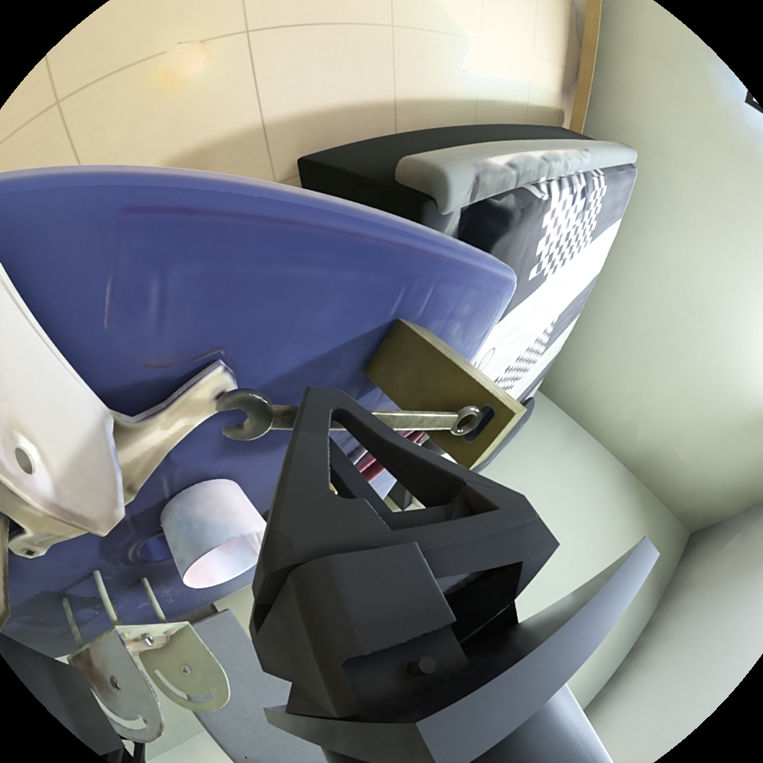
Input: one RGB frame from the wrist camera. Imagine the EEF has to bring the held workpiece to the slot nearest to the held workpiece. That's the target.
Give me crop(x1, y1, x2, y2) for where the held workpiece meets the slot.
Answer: crop(360, 340, 520, 500)
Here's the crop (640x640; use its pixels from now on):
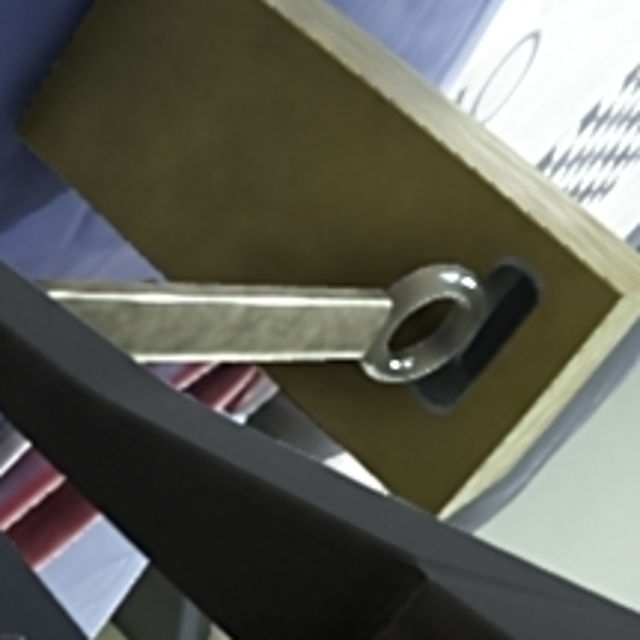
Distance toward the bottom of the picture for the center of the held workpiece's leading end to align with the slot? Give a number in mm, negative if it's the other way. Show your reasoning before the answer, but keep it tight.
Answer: Leading end at (470, 324), slot at (474, 335)
Gap along the axis ≈ 1.1 mm
Pushed straight in, it lands at (473, 323)
Its miss has a component of 12.2 px toward the top of the picture
Scale that way ≈ 7.6 px/mm
Offset = 12.2 / 7.6 = 1.6 mm
So: 1.6
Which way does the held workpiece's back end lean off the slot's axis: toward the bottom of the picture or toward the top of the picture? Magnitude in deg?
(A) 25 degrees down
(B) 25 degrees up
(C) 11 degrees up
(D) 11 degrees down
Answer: C
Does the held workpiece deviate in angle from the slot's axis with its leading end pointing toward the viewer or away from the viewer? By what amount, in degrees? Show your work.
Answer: Leading end at (470, 324)
50 mm back along its center line: (143, 323)
If it were straight, that would be at (320, 366)
The difference has a component of 185.0 px away from the viewer
At about 8.75 px/mm, that's 185.0 / 8.75 = 21.1 mm
Its back end leans asin(21.1 / 50) = 25° that way, so its leading end points toward the viewer
So: toward, 25 degrees
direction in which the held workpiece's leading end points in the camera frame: [0.87, 0.07, 0.48]
